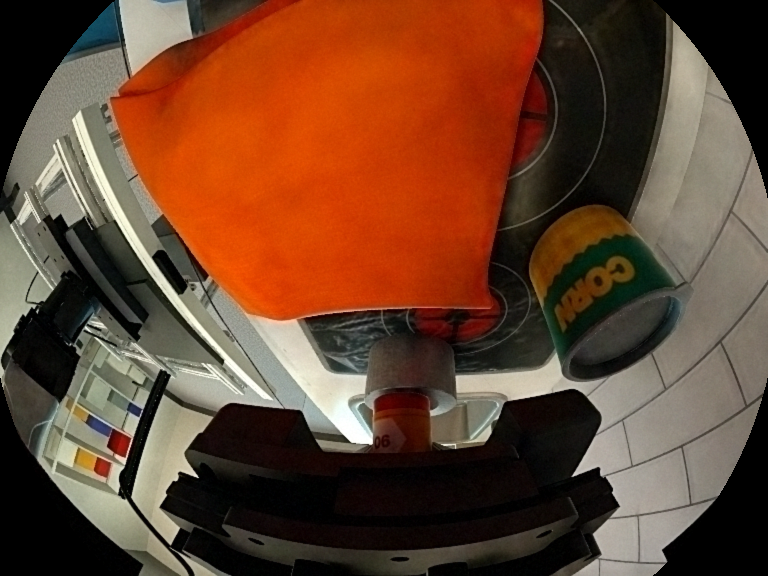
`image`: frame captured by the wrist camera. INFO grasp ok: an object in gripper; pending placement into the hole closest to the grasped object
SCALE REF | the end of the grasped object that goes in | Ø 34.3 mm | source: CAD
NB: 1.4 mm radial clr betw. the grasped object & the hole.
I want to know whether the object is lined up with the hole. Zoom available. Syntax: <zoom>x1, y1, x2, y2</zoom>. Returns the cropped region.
<zoom>320, 330, 460, 470</zoom>
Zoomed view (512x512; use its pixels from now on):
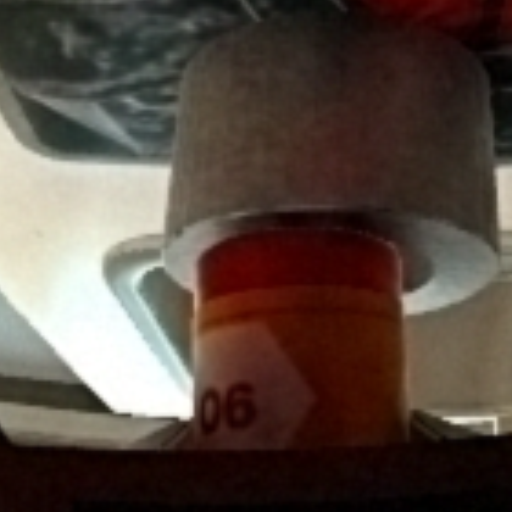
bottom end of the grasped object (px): (297, 256)
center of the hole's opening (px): (330, 273)
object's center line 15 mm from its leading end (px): (299, 342)
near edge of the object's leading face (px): (297, 220)
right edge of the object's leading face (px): (398, 252)
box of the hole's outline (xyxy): [227, 236, 434, 304]
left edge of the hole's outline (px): (226, 270)
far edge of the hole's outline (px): (328, 304)
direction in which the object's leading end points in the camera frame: [0.00, -0.73, 0.68]
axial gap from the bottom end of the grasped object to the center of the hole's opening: 1.5 mm
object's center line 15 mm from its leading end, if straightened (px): (293, 341)
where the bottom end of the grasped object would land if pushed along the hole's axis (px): (297, 248)

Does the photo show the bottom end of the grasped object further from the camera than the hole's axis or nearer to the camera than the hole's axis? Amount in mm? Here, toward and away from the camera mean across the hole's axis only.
12.4 mm nearer

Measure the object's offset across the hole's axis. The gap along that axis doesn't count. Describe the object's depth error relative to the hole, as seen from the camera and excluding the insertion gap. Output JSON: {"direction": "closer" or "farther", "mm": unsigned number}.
{"direction": "closer", "mm": 12.4}

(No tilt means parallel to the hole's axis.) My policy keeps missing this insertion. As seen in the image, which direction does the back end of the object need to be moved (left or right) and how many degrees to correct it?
Left, 4 degrees

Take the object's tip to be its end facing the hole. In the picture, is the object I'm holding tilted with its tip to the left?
Yes
